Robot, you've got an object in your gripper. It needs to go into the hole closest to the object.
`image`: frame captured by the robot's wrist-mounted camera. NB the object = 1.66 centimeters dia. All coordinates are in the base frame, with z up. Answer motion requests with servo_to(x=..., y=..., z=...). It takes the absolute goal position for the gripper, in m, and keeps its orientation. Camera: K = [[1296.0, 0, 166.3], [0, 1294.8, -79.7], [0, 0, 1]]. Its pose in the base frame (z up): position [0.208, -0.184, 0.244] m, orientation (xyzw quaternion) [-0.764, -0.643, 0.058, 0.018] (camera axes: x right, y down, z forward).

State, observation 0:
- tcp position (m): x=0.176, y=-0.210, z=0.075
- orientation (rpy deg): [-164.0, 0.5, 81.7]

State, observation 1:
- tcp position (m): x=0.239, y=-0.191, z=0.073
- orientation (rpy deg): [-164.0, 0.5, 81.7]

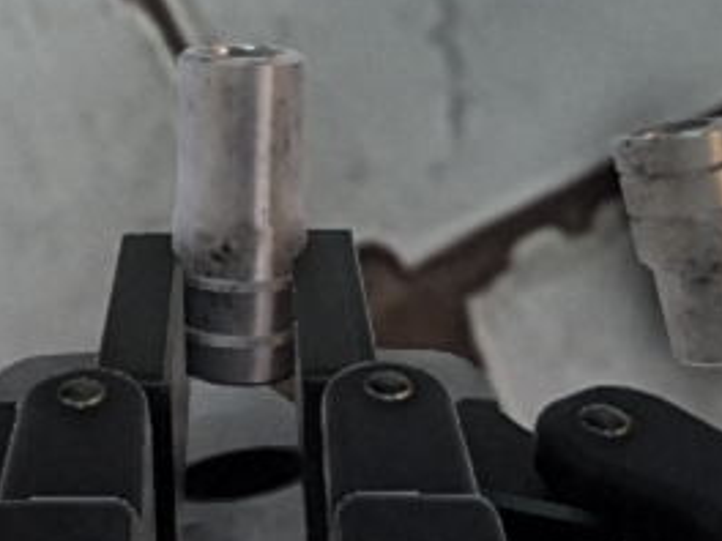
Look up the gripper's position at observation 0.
x=0.176, y=-0.210, z=0.075
